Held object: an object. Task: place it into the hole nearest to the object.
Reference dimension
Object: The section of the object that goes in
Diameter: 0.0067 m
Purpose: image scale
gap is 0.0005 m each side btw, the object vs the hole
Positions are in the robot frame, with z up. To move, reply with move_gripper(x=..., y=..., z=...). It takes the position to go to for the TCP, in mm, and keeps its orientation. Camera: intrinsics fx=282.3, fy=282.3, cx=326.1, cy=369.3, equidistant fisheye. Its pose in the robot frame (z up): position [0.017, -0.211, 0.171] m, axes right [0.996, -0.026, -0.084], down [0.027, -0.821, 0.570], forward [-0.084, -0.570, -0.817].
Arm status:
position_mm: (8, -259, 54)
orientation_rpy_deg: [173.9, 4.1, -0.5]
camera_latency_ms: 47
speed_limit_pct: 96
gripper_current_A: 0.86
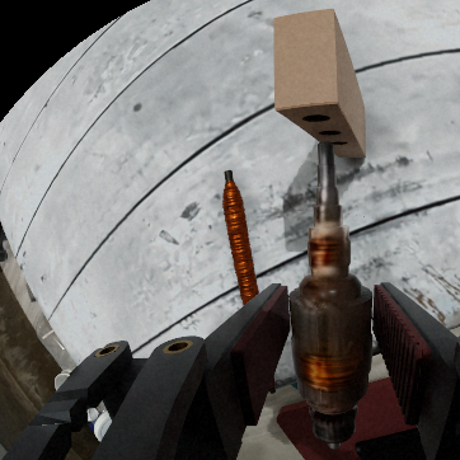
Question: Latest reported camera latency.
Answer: 47 ms
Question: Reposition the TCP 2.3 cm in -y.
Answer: move_gripper(x=8, y=-282, z=54)
